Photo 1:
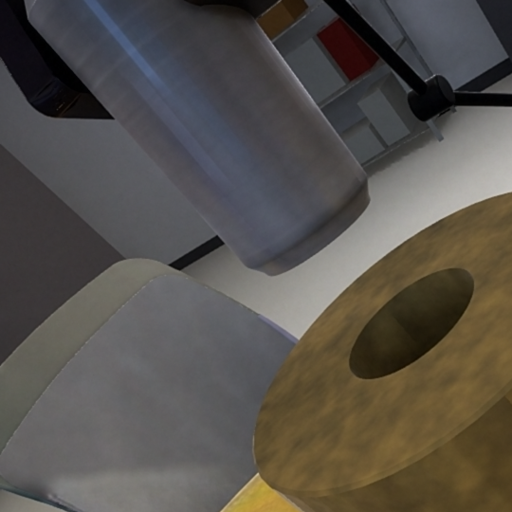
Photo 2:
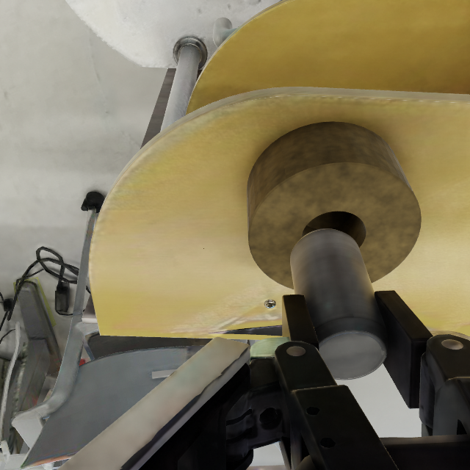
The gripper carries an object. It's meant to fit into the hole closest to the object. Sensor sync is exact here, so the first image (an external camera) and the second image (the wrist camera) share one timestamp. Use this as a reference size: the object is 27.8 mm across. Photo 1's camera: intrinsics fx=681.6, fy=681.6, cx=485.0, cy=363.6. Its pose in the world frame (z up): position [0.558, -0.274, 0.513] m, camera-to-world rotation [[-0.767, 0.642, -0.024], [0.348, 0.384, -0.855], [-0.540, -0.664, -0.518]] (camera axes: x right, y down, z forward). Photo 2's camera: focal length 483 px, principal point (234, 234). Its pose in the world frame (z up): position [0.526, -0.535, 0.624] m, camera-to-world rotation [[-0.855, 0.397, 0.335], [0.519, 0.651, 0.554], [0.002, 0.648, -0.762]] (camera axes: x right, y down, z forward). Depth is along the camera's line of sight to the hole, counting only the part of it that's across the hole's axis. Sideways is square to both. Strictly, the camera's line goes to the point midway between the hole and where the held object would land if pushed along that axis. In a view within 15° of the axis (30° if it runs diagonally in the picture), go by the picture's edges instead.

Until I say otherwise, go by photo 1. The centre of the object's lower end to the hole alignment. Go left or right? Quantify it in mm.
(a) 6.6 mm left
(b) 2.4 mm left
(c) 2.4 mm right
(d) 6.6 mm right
c
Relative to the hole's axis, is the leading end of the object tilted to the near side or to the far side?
Near side
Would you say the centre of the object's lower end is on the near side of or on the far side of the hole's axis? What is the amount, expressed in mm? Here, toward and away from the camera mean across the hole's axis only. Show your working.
Photo 1: leading end at (319, 235), hole at (409, 321)
Photo 2: leading end at (323, 252), hole at (333, 236)
Let g be the gap along the axis, d the offset away from photo 1's camera, and s the offset to the right in photo 1
s ≈ -2.4 mm
In photo 1 it looks 22.9 mm out along the axis: 0.91 g + 0.41 d = 22.9
In photo 2 it looks 5.3 mm out along the axis: 0.67 g - 0.72 d - 0.2 s = 5.3
Solving: g = 19.9 mm, d = 11.8 mm
=> 11.8 mm to the far side
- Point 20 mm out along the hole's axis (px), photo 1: (340, 239)
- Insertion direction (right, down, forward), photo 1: [0.54, 0.66, 0.52]
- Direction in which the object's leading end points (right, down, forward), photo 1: [0.53, 0.72, 0.45]
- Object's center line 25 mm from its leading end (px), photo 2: (333, 294)
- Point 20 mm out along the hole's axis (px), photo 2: (341, 267)
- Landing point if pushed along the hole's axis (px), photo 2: (316, 221)
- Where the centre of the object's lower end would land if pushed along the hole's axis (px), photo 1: (384, 310)
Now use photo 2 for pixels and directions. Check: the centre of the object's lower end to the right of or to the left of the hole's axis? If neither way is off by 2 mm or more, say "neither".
Left
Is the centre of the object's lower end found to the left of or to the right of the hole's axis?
Left
